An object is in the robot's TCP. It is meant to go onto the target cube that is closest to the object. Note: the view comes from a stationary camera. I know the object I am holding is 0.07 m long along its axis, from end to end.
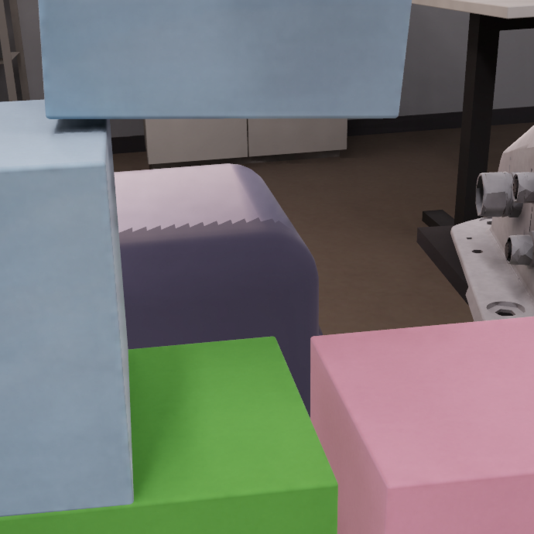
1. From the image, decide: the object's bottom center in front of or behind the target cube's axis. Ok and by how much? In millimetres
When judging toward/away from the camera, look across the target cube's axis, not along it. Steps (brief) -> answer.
Bottom at (210, 88), target cube at (218, 404)
Gap along the axis ≈ 71.2 mm
Pushed straight on, it lands at (222, 357)
Its miss has a component of 46.5 px away from the viewer
Scale that way ≈ 1.91 px/mm
Offset = 46.5 / 1.91 = 24.3 mm
So: behind, 24.3 mm
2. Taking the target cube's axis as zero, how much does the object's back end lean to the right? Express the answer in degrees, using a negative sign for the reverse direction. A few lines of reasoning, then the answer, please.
Bottom at (210, 88)
10 mm back along its center line: (211, 44)
If it were straight, that would be at (208, 44)
The difference has a component of 2.9 px to the right
At about 4.35 px/mm, that's 2.9 / 4.35 = 0.7 mm
Its back end leans asin(0.7 / 10) = 4° that way, so its bottom points to the left
So: 4
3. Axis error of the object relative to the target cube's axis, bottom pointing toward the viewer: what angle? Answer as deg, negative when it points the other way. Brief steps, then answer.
Bottom at (210, 88)
10 mm back along its center line: (211, 44)
If it were straight, that would be at (208, 44)
The difference has a component of 0.1 px toward the viewer
At about 0.46 px/mm, that's 0.1 / 0.46 = 0.2 mm
Its back end leans asin(0.2 / 10) = 1° that way, so its bottom points away from the viewer
So: -1
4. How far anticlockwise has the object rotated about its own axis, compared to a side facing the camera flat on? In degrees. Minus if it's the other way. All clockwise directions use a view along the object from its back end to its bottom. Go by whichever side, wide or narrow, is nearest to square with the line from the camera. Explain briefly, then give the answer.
Across its bottom, its midline runs from (60, 88) to (356, 88)
Square to the camera, that would run from (62, 86) to (358, 90)
So it's rolled about 5° anticlockwise
So: 5
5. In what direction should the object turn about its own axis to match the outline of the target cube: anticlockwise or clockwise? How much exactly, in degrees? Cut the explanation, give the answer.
anticlockwise, 2°
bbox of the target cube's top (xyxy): [129, 334, 341, 504]
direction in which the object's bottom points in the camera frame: [-0.01, 0.91, 0.41]
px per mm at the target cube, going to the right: 4.1
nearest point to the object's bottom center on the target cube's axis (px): (203, 107)
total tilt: 4°
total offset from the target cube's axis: 24.3 mm
